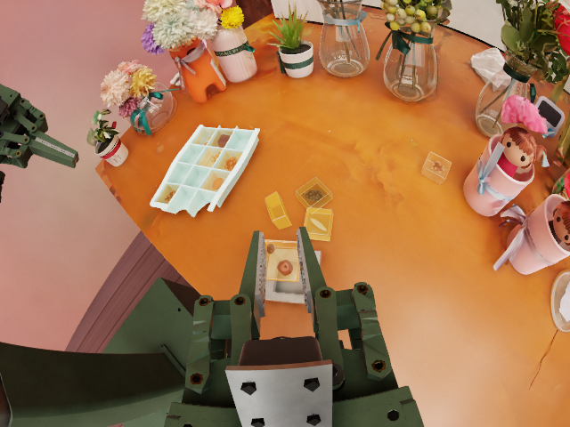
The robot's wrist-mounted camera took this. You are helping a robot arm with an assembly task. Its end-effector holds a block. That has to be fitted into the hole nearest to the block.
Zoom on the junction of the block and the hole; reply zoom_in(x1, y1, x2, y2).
zoom_in(240, 230, 340, 330)
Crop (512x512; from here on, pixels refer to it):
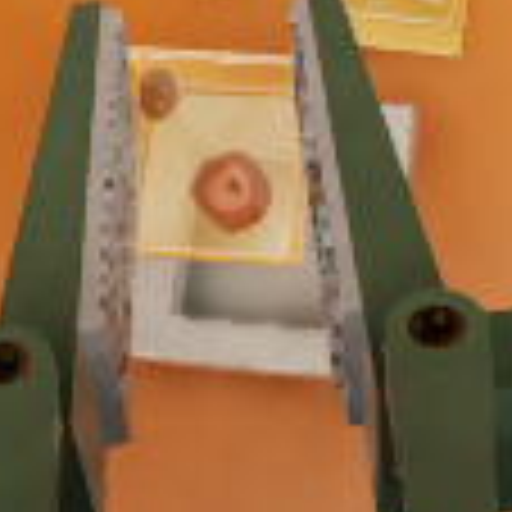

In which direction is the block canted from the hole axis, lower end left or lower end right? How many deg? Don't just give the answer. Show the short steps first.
Lower end at (217, 171)
10 mm back along its center line: (214, 158)
If it were straight, that would be at (204, 156)
The difference has a component of 10.0 px right
At about 6.26 px/mm, that's 10.0 / 6.26 = 1.6 mm
Its top leans asin(1.6 / 10) = 9° that way, so its lower end points left
Final answer: 9 degrees left

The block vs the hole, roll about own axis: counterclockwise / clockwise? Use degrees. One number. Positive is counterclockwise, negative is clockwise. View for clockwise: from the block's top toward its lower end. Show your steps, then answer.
Across its lower end, its midline runs from (132, 165) to (303, 176)
Matched to the hole, that would run from (132, 162) to (302, 180)
So it's rolled about 2° counterclockwise
Final answer: +2

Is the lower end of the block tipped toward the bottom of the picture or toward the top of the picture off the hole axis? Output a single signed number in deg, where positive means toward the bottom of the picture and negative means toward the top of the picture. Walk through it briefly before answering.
Lower end at (217, 171)
10 mm back along its center line: (214, 158)
If it were straight, that would be at (204, 156)
The difference has a component of 2.1 px toward the bottom of the picture
At about 6.21 px/mm, that's 2.1 / 6.21 = 0.3 mm
Its top leans asin(0.3 / 10) = 2° that way, so its lower end points toward the top of the picture
Final answer: -2

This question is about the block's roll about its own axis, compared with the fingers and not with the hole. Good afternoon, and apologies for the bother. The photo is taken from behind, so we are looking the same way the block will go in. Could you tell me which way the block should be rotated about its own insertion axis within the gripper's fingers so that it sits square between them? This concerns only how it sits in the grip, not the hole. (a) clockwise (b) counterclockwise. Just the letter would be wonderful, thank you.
b

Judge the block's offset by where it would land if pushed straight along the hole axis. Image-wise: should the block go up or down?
Down

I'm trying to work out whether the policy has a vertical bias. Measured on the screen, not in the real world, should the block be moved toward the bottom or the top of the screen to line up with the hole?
Bottom
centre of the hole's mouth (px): (260, 235)
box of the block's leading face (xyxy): [123, 76, 308, 269]
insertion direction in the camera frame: [0.20, 0.42, 0.89]

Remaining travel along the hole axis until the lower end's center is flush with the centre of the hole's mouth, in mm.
Unclear from nearly end-on: roughly 22 to 47 mm. A look from the side would settle it.
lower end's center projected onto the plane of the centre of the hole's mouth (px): (257, 216)
